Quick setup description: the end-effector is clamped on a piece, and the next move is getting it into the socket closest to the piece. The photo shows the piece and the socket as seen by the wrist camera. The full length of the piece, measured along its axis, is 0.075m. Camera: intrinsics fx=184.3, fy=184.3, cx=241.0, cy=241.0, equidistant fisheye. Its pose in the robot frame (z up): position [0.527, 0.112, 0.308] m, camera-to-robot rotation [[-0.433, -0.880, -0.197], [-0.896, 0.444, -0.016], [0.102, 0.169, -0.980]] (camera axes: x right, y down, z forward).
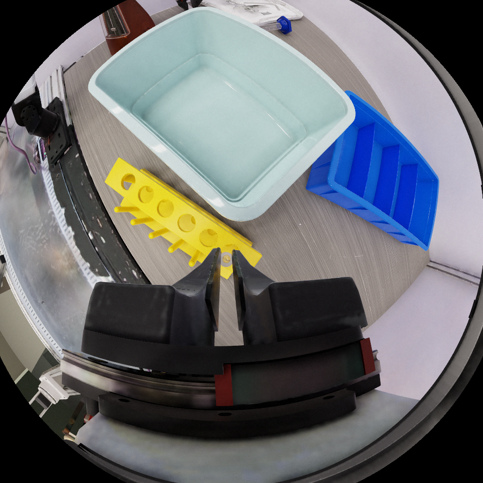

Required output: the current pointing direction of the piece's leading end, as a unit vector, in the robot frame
[-0.24, 0.09, -0.97]
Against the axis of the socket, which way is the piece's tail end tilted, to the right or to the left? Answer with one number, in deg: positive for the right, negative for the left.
-1.4
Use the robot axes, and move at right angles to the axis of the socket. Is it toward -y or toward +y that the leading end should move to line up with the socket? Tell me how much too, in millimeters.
7.5 mm -y
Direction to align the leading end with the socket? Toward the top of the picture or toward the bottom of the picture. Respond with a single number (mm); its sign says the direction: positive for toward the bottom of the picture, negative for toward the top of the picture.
-6.8
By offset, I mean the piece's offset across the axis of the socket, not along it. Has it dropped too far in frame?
Yes
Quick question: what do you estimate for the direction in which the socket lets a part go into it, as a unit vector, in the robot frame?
[0.00, 0.00, -1.00]
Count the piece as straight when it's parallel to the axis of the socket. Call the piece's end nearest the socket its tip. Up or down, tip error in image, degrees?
Down 14.7°
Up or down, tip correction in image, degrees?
Up 14.7°
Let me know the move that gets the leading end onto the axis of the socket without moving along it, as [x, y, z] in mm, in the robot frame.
[3.9, -7.5, 0.0]
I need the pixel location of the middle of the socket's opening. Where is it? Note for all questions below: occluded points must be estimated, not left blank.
(230, 252)
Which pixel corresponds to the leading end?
(226, 258)
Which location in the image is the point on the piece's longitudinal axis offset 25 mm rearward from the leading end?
(226, 259)
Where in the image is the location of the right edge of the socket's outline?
(239, 252)
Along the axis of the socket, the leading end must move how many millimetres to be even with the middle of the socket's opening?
Can't tell exactly from nearly end-on: about 0 to 17 mm. A side view would help.
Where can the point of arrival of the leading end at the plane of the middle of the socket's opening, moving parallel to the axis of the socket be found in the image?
(226, 258)
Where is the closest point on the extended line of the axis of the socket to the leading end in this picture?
(230, 253)
